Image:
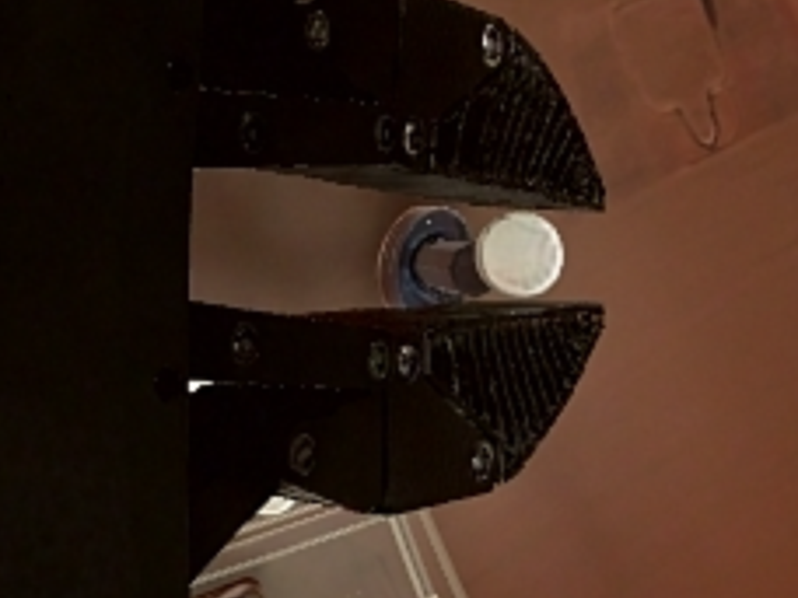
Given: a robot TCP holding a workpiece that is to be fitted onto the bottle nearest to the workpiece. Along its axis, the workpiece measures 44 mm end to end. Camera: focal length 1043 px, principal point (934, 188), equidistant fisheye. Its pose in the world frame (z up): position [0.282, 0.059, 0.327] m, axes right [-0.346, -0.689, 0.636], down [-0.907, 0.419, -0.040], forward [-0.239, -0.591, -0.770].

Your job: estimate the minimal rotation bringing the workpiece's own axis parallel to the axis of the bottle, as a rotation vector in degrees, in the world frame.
[13, -7, 0]

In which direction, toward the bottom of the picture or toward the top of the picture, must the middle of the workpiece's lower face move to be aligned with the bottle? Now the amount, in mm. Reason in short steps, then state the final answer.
Leading end at (514, 255), bottle at (475, 270)
Gap along the axis ≈ 24.9 mm
Pushed straight on, it lands at (485, 253)
Its miss has a component of 16.5 px toward the top of the picture
Scale that way ≈ 4.28 px/mm
Offset = 16.5 / 4.28 = 3.9 mm
=> 3.9 mm down

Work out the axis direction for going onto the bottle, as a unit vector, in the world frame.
[0.00, 0.00, -1.00]

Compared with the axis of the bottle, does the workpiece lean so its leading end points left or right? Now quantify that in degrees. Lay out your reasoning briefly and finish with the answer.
Leading end at (514, 255)
30 mm back along its center line: (518, 255)
If it were straight, that would be at (559, 258)
The difference has a component of 38.7 px left
At about 5.01 px/mm, that's 38.7 / 5.01 = 7.7 mm
Its back end leans asin(7.7 / 30) = 15° that way, so its leading end points right
=> 15° right

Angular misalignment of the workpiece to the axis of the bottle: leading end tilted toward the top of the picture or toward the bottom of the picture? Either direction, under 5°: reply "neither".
neither

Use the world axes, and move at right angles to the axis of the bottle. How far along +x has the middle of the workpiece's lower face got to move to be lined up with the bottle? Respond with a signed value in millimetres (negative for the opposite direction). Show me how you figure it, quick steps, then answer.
Move right ≈ -2.5 mm, along [-0.45, -0.89, 0.00]
Move toward the bottom of the picture ≈ 3.9 mm, along [-0.89, 0.45, 0.00]
x: -2.5 × -0.45 + 3.9 × -0.89 = -2.3 mm
=> -2.3

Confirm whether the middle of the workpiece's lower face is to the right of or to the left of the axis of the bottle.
Right

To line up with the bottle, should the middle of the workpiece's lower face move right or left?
Left

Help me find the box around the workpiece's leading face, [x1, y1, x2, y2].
[474, 214, 554, 296]

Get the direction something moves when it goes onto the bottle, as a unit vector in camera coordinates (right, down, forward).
[-0.64, 0.04, 0.77]

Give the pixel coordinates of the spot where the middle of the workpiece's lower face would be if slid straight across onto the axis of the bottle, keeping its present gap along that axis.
(503, 273)
